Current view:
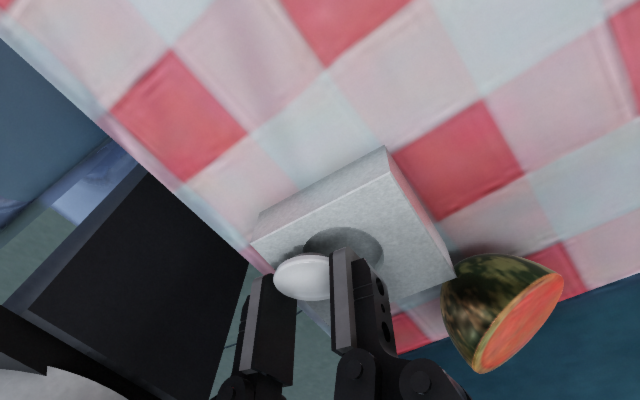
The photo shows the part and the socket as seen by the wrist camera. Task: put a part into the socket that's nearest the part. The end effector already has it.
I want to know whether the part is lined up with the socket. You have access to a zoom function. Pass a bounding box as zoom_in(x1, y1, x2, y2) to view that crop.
zoom_in(200, 150, 450, 400)
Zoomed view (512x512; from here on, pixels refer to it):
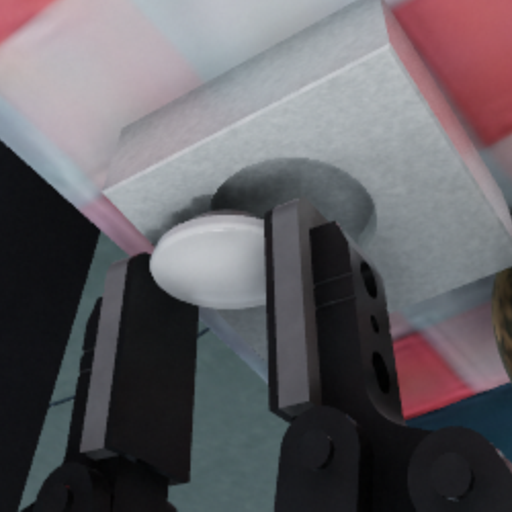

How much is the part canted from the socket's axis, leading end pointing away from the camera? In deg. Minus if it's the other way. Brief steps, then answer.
If it were straight, the part would be seen about 44° from end-on
It's seen about 57° from end-on
Its tail end leans 57 - 44 = 13° further from the camera, so its leading end points nearer to the camera
Answer: -13

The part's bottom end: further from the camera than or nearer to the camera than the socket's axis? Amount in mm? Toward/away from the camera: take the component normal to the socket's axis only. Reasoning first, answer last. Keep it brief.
Leading end at (228, 237), socket at (291, 224)
Gap along the axis ≈ 2.5 mm
Pushed straight in, it lands at (229, 229)
Its miss has a component of 7.7 px further from the camera
Scale that way ≈ 3.74 px/mm
Offset = 7.7 / 3.74 = 2.1 mm
Answer: further, 2.1 mm

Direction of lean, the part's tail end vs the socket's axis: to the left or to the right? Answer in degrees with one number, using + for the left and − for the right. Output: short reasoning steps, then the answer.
Leading end at (228, 237)
10 mm back along its center line: (227, 283)
If it were straight, that would be at (225, 275)
The difference has a component of 2.8 px to the right
At about 5.35 px/mm, that's 2.8 / 5.35 = 0.5 mm
Its tail end leans asin(0.5 / 10) = 3° that way, so its leading end points to the left
Answer: -3

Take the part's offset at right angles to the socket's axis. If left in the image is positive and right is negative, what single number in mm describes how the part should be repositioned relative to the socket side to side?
-12.3 mm

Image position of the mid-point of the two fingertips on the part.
(228, 281)

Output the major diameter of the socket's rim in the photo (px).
169 px

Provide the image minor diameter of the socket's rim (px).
126 px

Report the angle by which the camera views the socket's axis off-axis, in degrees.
43 degrees

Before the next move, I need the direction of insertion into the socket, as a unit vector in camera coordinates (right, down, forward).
[0.05, -0.55, 0.83]

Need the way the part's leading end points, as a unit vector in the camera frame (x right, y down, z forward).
[0.00, -0.73, 0.68]

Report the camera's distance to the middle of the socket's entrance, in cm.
15.3 cm

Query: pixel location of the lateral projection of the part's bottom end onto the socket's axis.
(291, 233)
